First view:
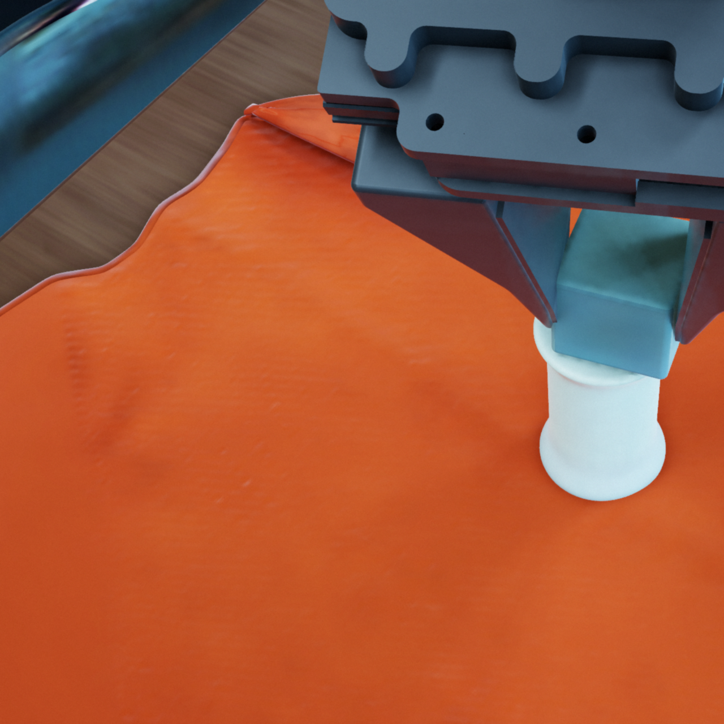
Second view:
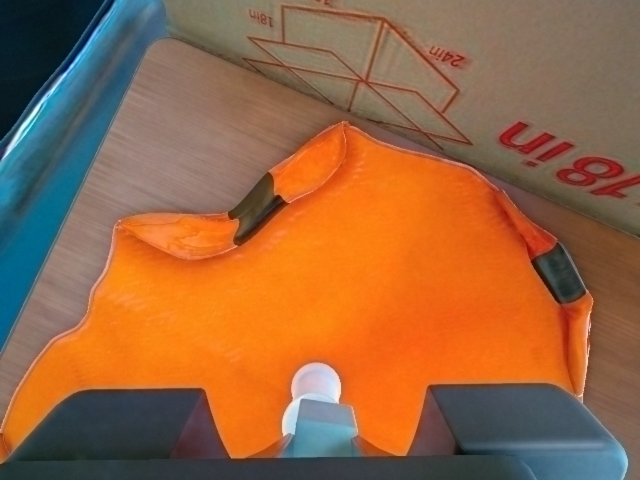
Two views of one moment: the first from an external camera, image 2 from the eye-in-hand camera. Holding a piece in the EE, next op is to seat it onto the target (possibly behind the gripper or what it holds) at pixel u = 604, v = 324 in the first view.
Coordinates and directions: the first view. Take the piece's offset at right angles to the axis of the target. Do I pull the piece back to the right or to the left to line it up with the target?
left

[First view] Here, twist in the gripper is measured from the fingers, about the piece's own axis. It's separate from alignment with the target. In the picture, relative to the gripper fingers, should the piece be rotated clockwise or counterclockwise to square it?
It should be rotated counterclockwise.
